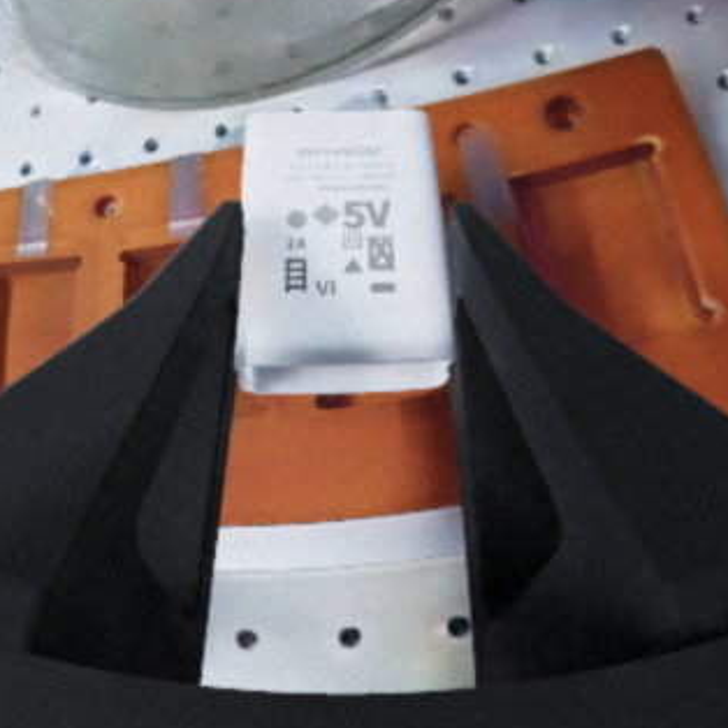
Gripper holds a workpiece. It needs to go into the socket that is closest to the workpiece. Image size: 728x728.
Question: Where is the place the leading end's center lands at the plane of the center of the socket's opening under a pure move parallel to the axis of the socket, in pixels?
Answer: (371, 313)
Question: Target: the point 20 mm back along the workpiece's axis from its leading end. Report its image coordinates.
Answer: (342, 232)
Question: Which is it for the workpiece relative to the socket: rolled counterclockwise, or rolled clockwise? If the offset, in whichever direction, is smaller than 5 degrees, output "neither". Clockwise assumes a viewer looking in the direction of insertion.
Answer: neither
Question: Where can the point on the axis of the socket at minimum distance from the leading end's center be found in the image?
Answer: (360, 257)
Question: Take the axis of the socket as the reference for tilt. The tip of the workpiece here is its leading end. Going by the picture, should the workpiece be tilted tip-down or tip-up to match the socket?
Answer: tip-up
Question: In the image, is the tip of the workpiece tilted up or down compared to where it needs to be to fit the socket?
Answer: down
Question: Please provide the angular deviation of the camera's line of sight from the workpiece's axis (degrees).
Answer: 20 degrees
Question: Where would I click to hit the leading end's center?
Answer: (339, 275)
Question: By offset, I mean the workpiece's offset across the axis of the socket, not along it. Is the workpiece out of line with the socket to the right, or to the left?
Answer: left
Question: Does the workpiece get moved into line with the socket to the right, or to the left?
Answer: right
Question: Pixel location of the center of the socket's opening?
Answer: (388, 299)
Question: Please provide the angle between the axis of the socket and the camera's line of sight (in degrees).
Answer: 18 degrees
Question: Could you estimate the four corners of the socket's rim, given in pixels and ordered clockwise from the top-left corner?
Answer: (299, 221), (454, 190), (492, 383), (316, 411)
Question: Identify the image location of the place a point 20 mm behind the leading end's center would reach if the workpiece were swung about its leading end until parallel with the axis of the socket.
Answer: (310, 238)
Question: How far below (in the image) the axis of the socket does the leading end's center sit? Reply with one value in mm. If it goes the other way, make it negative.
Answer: +3.1
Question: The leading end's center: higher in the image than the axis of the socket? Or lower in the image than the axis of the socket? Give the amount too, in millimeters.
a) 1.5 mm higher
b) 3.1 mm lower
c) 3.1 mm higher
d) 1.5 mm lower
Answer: b
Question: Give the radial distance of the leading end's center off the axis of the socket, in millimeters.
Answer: 5.2 mm
